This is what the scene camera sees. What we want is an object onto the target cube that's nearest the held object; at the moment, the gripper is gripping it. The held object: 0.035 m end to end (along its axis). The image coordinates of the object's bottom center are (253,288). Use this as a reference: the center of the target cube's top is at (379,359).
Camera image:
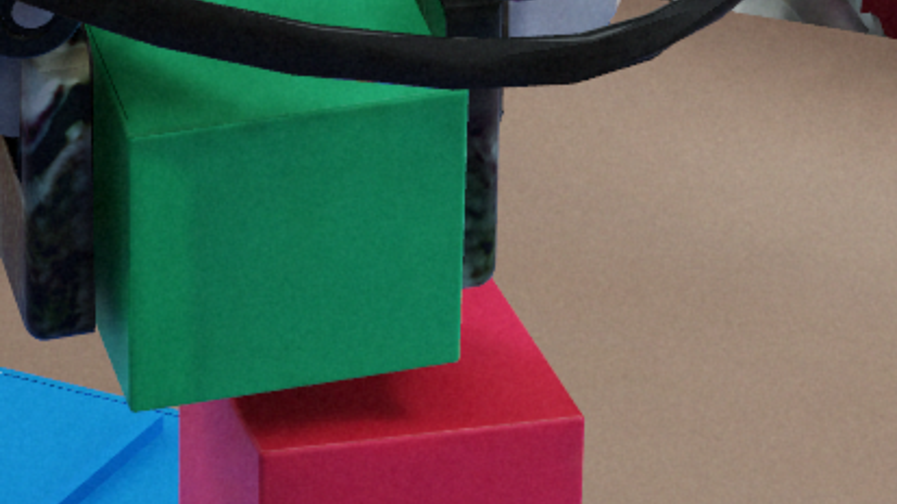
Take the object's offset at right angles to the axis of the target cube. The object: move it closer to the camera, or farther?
Farther
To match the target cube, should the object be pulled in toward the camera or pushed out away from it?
Pushed out
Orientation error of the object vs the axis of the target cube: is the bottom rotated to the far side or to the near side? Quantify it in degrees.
far side, 11.5 degrees
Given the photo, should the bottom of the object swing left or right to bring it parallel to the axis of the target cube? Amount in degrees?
0.0 degrees
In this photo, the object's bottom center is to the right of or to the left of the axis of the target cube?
left
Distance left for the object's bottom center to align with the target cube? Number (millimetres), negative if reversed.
-13.4
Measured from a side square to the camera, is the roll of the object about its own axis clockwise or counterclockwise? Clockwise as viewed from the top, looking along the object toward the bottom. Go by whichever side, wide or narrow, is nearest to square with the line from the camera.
counterclockwise
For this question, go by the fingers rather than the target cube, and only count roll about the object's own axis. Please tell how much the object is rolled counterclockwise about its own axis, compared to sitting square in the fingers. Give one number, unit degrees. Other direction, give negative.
-0.1
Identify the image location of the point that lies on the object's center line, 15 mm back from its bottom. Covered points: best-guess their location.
(254,174)
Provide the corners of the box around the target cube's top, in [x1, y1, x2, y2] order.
[176, 271, 588, 453]
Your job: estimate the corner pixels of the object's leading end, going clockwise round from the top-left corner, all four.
(51,215), (370,168), (460,363), (130,415)
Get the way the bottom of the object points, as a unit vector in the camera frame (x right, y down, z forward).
[-0.06, 0.77, 0.63]
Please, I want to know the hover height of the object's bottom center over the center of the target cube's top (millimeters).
8.8 mm
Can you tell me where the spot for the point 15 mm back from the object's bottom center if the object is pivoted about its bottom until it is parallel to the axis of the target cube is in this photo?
(254,159)
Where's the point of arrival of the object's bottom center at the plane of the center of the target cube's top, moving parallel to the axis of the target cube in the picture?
(253,363)
